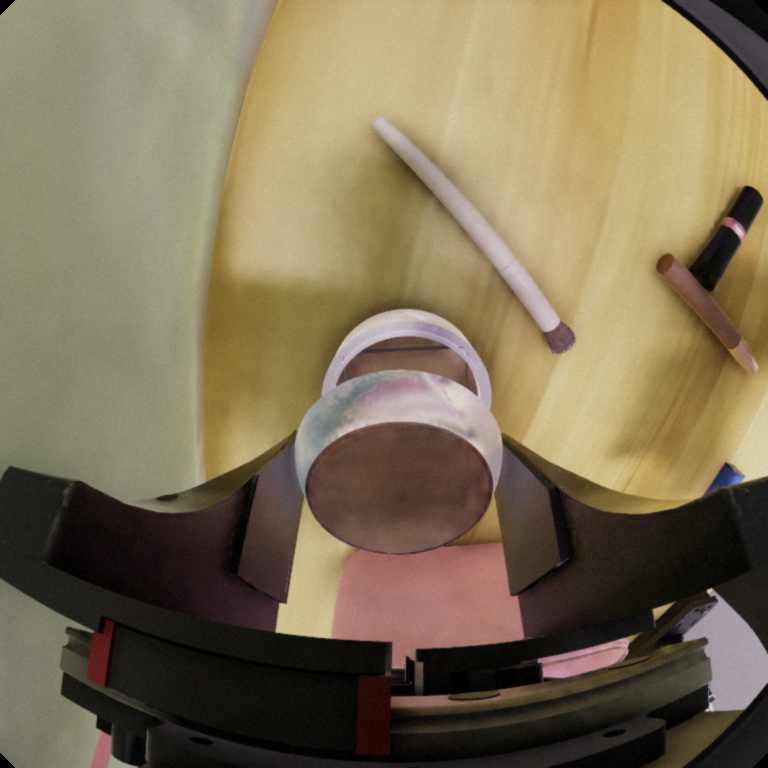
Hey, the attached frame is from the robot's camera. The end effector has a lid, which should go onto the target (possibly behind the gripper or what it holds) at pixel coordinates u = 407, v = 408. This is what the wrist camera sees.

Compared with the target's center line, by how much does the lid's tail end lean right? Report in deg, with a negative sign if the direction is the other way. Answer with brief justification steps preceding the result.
Leading end at [398, 465]
10 mm back along its center line: [399, 484]
If it were straight, that would be at [398, 483]
The difference has a component of 0.1 px right
At about 2.97 px/mm, that's 0.1 / 2.97 = 0.0 mm
Its tail end leans asin(0.0 / 10) = 0° that way
=> 0
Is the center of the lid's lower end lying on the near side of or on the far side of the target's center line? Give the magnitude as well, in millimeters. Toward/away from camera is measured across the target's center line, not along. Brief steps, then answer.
Leading end at [398, 465], target at [407, 408]
Gap along the axis ≈ 34.1 mm
Pushed straight on, it lands at [398, 418]
Its miss has a component of 9.8 px to the far side
Scale that way ≈ 2.01 px/mm
Offset = 9.8 / 2.01 = 4.9 mm
=> Far side, 4.9 mm
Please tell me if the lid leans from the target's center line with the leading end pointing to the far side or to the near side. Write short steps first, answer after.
If it were straight, the lid would be seen about 37° from end-on
It's seen about 40° from end-on
Its tail end leans 40 - 37 = 3° to the far side, so its leading end points to the near side
=> Near side
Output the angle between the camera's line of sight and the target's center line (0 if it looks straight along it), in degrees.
28°
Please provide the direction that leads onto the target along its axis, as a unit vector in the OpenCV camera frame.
[0.03, -0.41, 0.91]
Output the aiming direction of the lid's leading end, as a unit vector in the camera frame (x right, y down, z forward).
[0.02, -0.47, 0.88]
